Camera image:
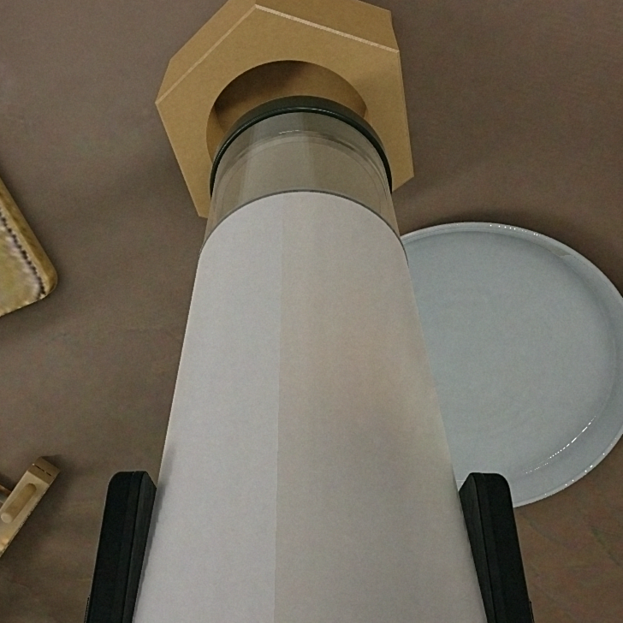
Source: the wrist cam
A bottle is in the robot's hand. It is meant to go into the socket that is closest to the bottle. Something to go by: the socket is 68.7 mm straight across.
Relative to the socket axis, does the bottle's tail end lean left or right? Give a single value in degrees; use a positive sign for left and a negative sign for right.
0

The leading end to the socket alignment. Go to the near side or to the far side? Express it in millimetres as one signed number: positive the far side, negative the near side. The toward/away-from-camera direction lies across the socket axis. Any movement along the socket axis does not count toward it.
5.4

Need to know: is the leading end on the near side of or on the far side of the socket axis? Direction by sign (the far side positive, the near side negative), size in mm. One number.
-5.4

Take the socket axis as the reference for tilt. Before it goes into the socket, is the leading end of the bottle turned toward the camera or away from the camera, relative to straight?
away

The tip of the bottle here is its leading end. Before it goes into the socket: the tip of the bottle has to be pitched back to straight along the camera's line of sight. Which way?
Toward the lens

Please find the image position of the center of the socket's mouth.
(289, 141)

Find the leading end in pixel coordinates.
(300, 177)

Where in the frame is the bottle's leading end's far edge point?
(299, 248)

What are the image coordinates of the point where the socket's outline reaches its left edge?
(206, 141)

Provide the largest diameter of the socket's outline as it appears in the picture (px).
167 px

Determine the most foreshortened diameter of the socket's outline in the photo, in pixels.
150 px

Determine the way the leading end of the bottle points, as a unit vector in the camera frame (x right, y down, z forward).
[0.00, -0.63, 0.78]

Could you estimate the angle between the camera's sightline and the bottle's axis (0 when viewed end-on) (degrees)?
29°

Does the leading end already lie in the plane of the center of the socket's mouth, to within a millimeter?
No

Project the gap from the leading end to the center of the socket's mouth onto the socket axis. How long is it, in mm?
35.9 mm

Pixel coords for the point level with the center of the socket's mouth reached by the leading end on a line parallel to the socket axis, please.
(300, 129)

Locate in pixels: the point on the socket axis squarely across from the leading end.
(288, 189)

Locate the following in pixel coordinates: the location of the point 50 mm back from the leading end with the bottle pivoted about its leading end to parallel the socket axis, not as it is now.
(301, 263)
